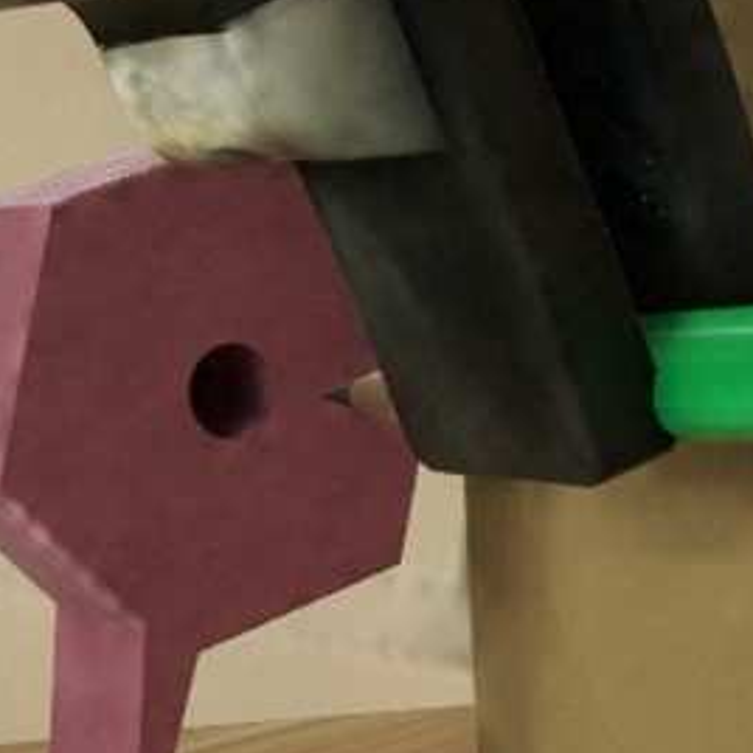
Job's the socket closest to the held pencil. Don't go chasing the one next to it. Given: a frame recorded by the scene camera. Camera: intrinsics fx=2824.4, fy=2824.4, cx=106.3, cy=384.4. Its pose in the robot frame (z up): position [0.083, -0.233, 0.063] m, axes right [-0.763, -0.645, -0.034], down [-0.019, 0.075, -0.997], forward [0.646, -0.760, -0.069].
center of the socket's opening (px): (232, 391)
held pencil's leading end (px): (325, 396)
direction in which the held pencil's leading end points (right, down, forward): [-0.43, 0.03, 0.90]
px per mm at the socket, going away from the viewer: 10.3
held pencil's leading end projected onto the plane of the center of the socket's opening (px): (229, 387)
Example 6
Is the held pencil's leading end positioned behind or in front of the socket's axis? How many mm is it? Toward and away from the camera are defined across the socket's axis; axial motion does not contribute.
in front, 0.4 mm
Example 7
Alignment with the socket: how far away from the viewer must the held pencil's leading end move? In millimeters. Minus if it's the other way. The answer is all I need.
0.4
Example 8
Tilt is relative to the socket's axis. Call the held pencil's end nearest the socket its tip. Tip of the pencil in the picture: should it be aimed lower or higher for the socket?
higher
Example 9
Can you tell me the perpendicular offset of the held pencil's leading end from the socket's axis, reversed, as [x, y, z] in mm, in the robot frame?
[-0.1, -0.3, -0.4]
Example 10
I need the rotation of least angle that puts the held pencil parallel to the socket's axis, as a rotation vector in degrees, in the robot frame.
[-2, -4, 1]
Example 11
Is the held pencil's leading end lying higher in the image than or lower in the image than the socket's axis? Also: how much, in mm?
higher, 0.3 mm
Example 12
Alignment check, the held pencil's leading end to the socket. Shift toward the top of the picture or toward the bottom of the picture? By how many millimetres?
down, 0.3 mm
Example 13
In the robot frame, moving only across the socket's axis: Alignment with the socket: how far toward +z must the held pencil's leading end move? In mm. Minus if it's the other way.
-0.4
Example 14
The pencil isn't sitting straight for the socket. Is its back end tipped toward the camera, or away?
Toward
